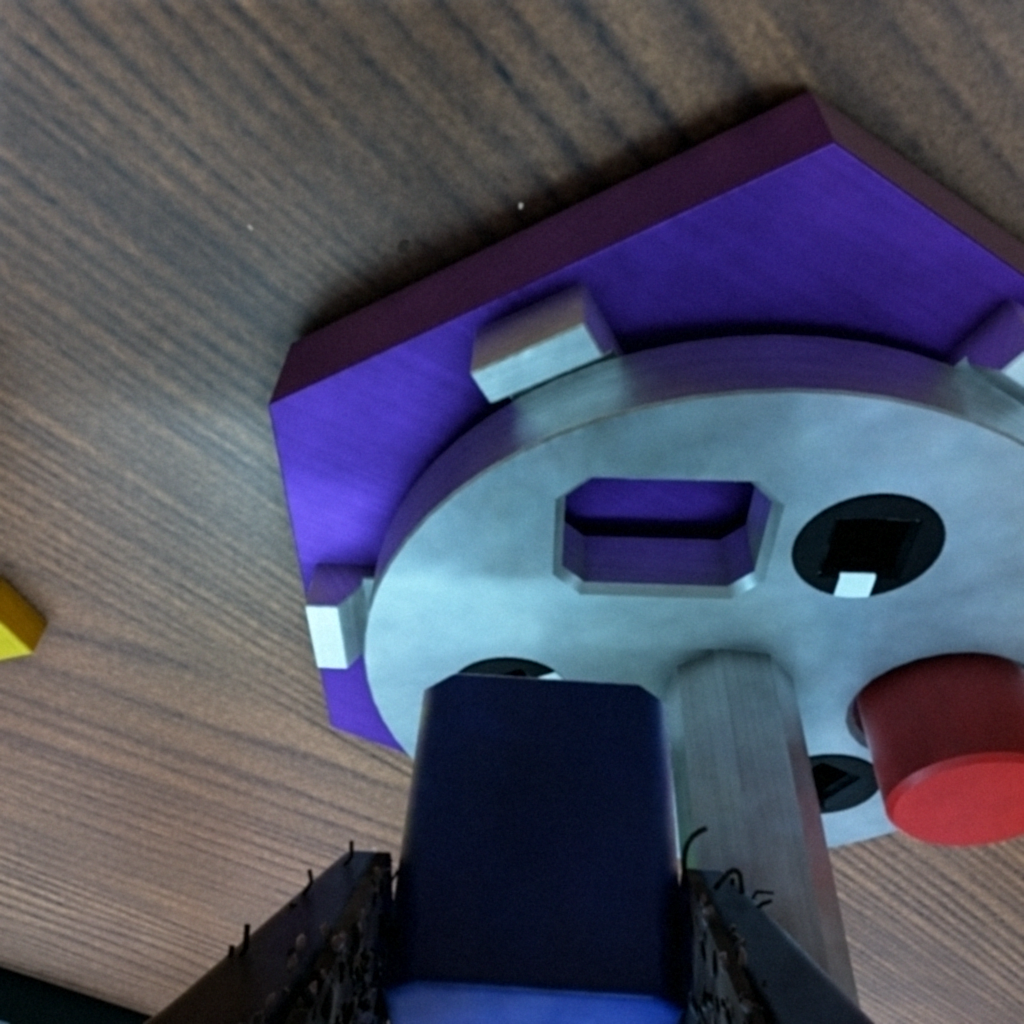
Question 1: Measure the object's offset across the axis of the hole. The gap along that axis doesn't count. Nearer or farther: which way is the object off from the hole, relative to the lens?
Nearer
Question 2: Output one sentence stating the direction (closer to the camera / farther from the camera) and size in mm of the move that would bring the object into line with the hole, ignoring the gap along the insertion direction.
Move it 3 mm farther from the camera.
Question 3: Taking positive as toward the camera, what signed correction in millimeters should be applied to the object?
-3 mm
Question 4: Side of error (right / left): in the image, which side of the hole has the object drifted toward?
Left
